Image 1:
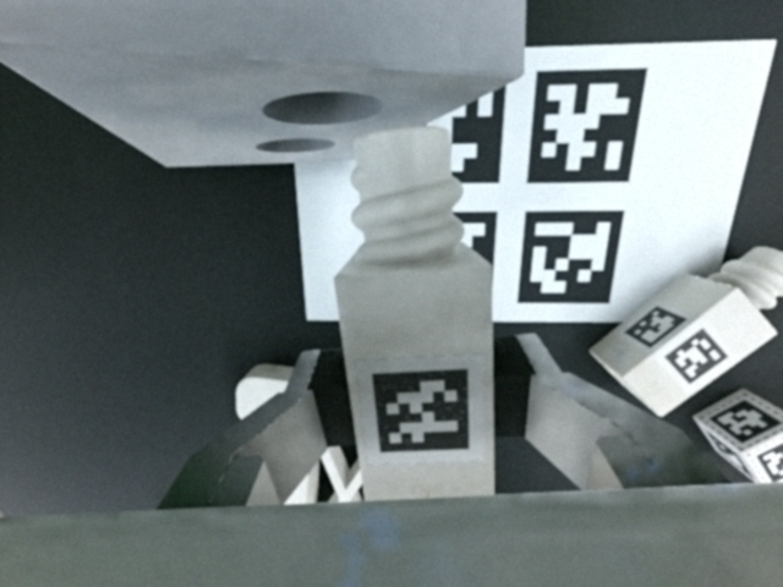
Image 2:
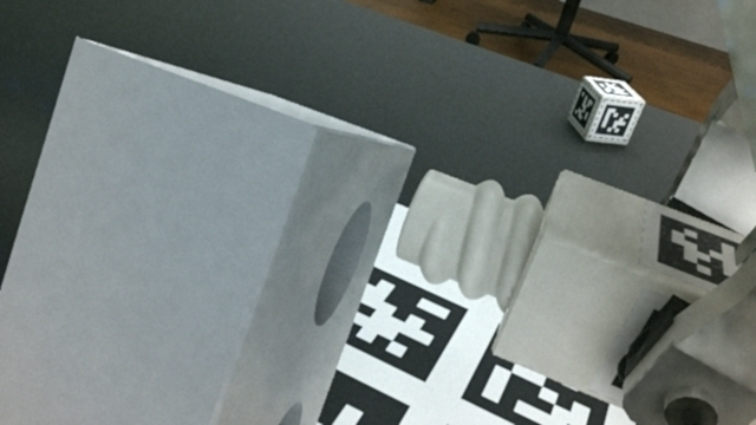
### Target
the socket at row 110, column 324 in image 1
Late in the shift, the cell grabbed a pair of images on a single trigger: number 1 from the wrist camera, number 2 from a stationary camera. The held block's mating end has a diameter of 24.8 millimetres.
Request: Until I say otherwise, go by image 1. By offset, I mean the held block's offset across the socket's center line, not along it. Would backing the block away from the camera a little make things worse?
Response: No

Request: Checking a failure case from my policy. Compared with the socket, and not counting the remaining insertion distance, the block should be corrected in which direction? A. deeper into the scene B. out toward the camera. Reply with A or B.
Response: A

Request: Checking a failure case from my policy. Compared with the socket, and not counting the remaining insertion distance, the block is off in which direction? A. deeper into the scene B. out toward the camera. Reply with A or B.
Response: B

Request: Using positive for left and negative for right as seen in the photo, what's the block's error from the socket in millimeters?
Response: -16 mm

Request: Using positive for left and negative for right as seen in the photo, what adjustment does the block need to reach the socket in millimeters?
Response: +16 mm
